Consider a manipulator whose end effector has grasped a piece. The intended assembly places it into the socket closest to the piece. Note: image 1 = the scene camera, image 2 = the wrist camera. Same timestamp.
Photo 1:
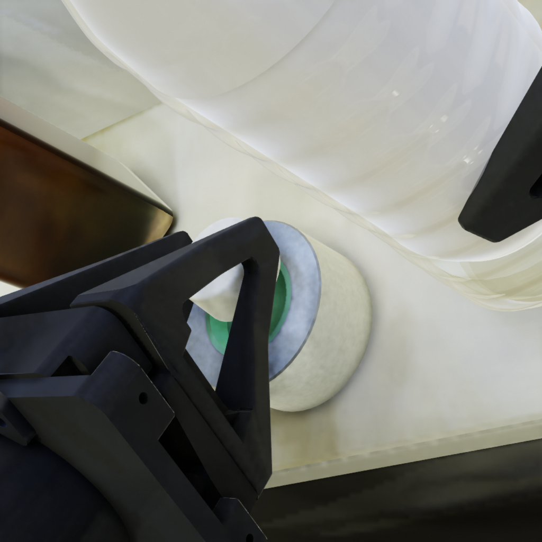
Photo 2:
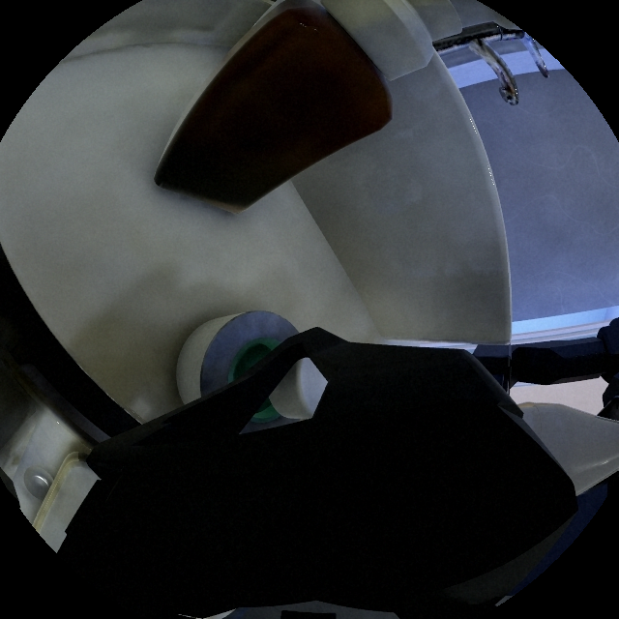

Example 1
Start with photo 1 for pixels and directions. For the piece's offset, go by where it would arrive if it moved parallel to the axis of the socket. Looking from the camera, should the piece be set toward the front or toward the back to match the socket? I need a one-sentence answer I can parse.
It should be set toward the back.
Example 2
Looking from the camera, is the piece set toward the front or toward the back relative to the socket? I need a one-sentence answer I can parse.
It is set toward the front.
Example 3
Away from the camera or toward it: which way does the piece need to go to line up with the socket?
away
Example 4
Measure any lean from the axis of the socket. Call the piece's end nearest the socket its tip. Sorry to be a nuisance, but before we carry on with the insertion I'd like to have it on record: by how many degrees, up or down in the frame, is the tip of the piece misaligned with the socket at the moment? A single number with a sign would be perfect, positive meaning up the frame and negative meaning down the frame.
-9.6°
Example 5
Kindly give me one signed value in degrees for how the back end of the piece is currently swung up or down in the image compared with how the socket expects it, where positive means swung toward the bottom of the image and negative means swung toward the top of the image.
-9.6°
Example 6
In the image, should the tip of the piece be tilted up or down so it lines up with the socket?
up
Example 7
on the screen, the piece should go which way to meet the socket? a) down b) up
a
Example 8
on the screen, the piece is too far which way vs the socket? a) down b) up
b
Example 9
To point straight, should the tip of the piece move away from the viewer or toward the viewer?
away
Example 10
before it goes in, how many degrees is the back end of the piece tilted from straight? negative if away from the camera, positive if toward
-5.6°
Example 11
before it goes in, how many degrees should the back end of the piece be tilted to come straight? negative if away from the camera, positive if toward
+5.6°
